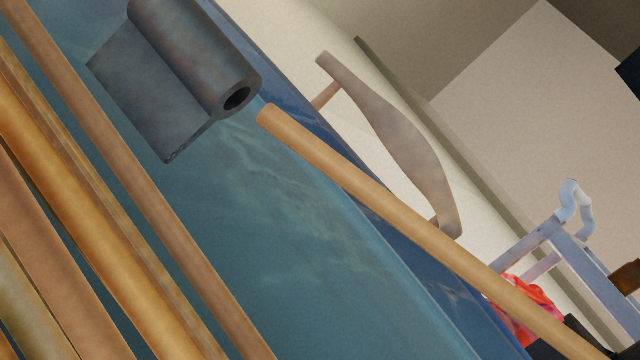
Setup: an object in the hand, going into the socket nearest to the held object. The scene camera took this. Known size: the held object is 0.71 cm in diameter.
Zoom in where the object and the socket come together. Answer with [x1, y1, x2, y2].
[190, 20, 340, 170]
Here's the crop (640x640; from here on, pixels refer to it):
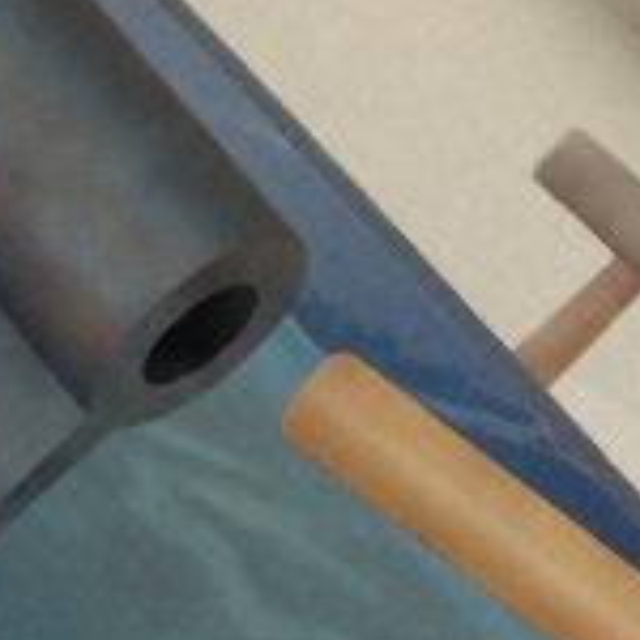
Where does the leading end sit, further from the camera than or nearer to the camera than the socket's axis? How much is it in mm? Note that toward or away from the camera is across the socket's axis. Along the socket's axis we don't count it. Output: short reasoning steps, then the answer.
Leading end at (312,393), socket at (200,335)
Gap along the axis ≈ 7.6 mm
Pushed straight in, it lands at (241,308)
Its miss has a component of 5.5 px further from the camera
Scale that way ≈ 5.65 px/mm
Offset = 5.5 / 5.65 = 1.0 mm
Answer: 1.0 mm further
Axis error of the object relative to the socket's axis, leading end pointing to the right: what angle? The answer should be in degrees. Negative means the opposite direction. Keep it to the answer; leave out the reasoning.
-12
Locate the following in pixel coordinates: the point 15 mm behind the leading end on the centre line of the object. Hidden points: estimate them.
(494,530)
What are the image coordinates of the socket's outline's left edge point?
(145,382)
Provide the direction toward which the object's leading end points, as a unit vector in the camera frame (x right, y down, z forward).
[-0.79, -0.60, 0.11]
